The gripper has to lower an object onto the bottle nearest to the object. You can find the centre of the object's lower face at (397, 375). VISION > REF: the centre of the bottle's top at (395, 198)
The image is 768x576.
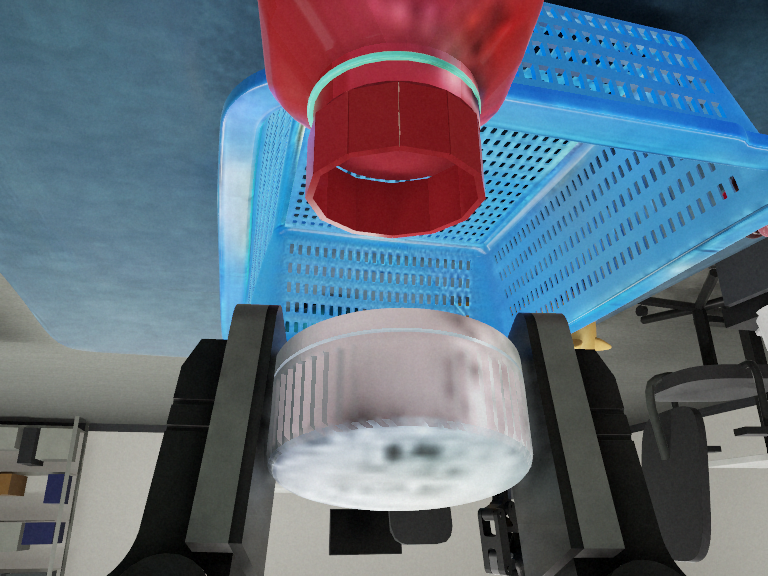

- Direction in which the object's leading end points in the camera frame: [-0.01, -0.81, 0.58]
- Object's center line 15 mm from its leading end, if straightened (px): (398, 470)
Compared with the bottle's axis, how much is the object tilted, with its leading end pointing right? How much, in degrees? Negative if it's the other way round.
-0.3
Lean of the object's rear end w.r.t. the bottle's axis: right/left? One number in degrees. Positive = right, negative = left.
+0.3
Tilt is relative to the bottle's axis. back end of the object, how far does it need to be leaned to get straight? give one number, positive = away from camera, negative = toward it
+14.2°
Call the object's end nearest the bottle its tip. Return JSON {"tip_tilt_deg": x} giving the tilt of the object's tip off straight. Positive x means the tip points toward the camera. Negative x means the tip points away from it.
{"tip_tilt_deg": -14.2}
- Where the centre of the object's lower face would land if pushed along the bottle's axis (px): (393, 190)
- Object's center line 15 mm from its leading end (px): (399, 465)
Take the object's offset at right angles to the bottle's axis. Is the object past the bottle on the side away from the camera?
No
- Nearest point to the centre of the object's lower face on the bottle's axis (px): (398, 379)
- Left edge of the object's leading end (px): (276, 377)
